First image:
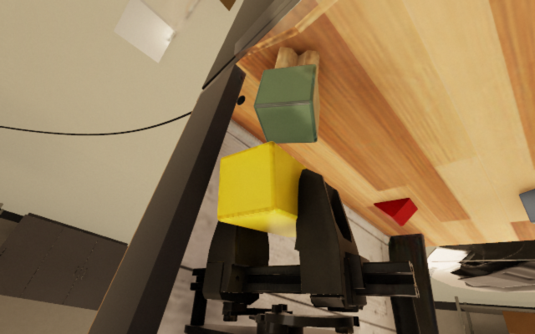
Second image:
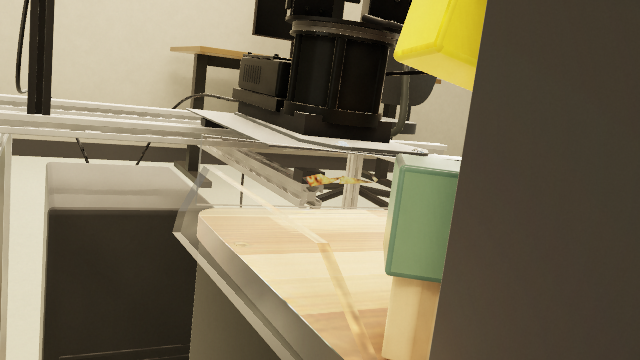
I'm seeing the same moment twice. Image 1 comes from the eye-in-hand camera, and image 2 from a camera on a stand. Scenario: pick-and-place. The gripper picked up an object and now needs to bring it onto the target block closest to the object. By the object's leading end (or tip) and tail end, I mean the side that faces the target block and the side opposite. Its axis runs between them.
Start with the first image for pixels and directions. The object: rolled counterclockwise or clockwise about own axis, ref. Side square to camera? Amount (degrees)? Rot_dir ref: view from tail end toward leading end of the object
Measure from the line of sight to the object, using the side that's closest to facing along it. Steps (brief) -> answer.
Across its leading end, its midline runs from (258, 177) to (305, 164)
Square to the camera, that would run from (253, 172) to (308, 170)
So it's rolled about 29° counterclockwise
=> counterclockwise, 29 degrees
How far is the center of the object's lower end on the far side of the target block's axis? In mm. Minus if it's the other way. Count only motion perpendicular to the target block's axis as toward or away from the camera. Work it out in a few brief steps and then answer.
The first image: leading end at (280, 171), target block at (286, 125)
The second image: leading end at (510, 96), target block at (451, 164)
Let g be the gap along the axis, d the offset away from the first image's camera, and s the offset to the right in the first image
s ≈ 1.0 mm
In the first image it looks 23.2 mm out along the axis: 0.74 g + 0.68 d = 23.2
In the second image it looks 12.3 mm across the axis (right is positive): 0.99 d + 0.14 s = 12.3
Solving: g = 20.1 mm, d = 12.3 mm
=> 12.3
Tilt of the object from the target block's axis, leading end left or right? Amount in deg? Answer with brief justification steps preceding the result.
Leading end at (280, 171)
20 mm back along its center line: (282, 209)
If it were straight, that would be at (274, 207)
The difference has a component of 7.8 px right
At about 2.11 px/mm, that's 7.8 / 2.11 = 3.7 mm
Its tail end leans asin(3.7 / 20) = 11° that way, so its leading end points left
=> left, 11 degrees
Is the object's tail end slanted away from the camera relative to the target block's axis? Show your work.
Leading end at (280, 171)
20 mm back along its center line: (282, 209)
If it were straight, that would be at (274, 207)
The difference has a component of 2.5 px away from the camera
At about 0.85 px/mm, that's 2.5 / 0.85 = 2.9 mm
Its tail end leans asin(2.9 / 20) = 8° that way, so its leading end points toward the camera
=> yes
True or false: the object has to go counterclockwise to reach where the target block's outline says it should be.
False.
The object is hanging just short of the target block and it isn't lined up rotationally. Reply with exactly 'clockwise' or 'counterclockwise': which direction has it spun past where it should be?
counterclockwise
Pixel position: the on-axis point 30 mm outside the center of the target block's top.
(278, 175)
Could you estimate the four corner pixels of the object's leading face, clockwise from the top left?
(219, 156), (272, 138), (328, 182), (285, 191)
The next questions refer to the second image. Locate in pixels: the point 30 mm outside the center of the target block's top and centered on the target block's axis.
(469, 53)
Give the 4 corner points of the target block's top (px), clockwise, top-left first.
(396, 152), (495, 165), (519, 180), (398, 164)
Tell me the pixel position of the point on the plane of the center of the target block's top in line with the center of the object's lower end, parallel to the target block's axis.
(497, 171)
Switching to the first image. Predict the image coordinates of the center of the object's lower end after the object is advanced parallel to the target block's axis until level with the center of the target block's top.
(285, 141)
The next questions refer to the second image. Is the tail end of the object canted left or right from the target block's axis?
right
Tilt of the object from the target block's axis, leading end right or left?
left
